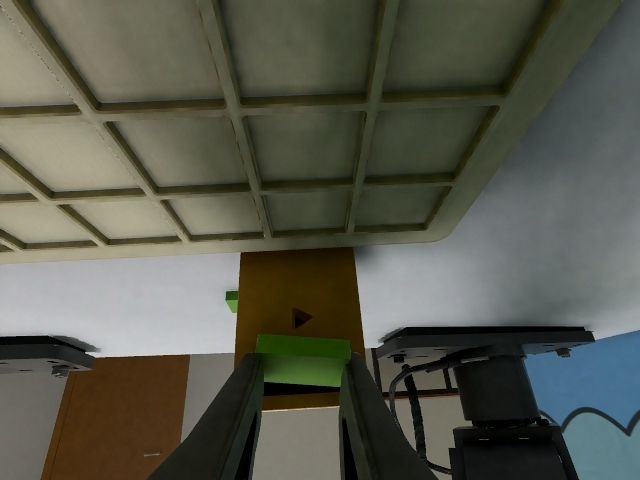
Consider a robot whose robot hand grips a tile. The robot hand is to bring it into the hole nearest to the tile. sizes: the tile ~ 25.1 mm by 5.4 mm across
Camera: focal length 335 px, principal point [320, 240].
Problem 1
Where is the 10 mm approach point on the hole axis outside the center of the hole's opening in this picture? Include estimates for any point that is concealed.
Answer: [299, 373]
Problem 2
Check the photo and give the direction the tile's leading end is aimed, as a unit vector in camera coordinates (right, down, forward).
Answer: [-0.06, 0.63, 0.77]
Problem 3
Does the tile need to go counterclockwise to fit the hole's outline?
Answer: Yes
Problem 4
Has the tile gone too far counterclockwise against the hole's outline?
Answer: No
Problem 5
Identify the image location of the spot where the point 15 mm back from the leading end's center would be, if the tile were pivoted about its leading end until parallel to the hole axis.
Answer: [299, 370]
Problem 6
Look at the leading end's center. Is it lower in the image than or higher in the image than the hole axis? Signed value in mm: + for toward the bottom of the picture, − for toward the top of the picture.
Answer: 0.1
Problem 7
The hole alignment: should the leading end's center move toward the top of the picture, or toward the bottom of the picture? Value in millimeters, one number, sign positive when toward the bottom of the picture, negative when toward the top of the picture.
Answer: -0.1
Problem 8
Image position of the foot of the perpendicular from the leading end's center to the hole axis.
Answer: [300, 375]
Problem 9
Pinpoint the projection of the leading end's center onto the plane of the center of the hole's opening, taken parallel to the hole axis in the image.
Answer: [302, 377]
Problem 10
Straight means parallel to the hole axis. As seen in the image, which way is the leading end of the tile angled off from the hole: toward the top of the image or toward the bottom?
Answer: bottom
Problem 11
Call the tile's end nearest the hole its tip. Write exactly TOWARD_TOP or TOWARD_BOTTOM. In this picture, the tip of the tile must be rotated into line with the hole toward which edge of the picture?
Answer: TOWARD_TOP
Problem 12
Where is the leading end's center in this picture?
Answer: [302, 376]
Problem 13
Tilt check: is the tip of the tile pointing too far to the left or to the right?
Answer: left
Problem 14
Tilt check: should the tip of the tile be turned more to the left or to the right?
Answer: right
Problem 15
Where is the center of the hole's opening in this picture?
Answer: [301, 376]
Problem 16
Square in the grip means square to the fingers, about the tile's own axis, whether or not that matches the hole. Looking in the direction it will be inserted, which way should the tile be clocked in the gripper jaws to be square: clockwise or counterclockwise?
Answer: Counterclockwise
